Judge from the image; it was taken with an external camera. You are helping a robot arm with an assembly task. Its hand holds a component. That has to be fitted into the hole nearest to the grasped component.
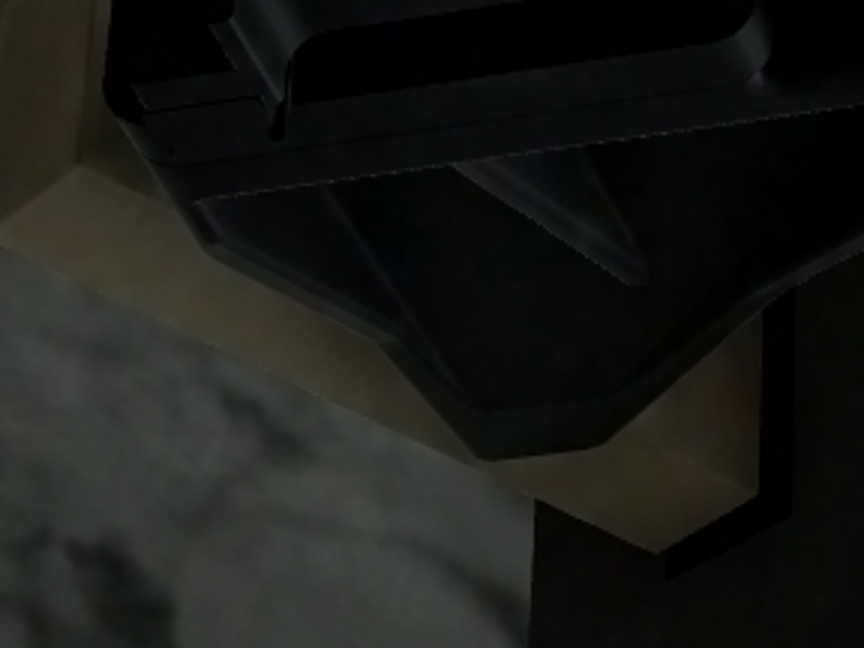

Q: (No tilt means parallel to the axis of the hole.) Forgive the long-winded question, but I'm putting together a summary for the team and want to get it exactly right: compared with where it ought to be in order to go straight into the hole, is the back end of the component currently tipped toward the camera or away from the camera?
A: Away
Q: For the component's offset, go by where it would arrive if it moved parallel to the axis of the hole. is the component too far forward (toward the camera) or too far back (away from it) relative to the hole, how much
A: too far back, 1.7 mm
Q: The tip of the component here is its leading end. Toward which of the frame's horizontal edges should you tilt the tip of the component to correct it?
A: Toward the bottom edge
